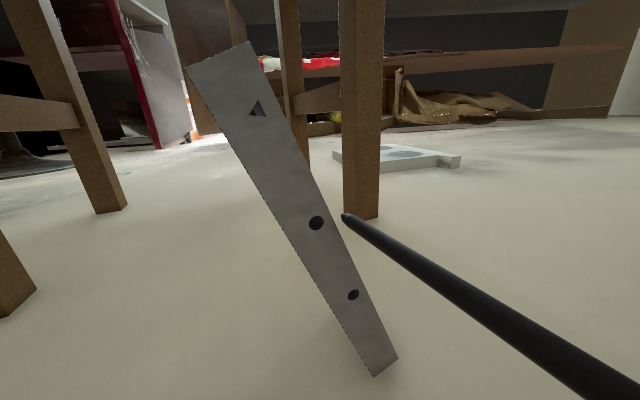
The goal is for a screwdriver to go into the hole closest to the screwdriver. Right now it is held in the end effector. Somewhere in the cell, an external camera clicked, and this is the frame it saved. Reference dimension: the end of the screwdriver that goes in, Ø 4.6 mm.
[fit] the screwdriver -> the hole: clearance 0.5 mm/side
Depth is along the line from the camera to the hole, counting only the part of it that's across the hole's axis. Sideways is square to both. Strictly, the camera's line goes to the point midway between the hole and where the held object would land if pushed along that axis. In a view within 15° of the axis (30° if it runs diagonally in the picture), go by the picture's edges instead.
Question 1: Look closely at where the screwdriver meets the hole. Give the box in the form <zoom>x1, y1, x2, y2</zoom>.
<zoom>270, 160, 380, 270</zoom>
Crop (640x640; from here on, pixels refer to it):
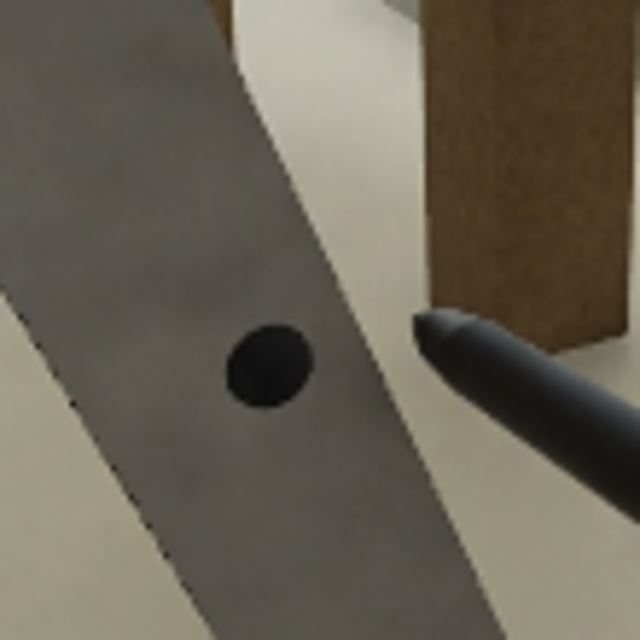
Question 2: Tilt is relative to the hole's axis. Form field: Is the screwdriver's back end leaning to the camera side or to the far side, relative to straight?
The back end leans 3° to the camera side.
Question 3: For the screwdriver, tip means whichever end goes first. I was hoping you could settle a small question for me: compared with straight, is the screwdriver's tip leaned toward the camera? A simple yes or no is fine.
No
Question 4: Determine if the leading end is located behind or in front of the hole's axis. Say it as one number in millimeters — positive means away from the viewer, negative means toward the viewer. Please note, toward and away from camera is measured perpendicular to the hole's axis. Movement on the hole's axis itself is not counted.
+5
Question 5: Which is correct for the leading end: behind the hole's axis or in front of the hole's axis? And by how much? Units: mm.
5 mm behind
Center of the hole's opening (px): (269, 367)
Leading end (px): (420, 321)
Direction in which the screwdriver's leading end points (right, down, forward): [-0.35, -0.23, 0.91]
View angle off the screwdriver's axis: 32°
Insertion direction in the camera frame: [-0.35, -0.31, 0.89]
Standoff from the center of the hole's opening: 1 mm
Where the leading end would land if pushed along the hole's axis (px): (413, 316)
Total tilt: 5°
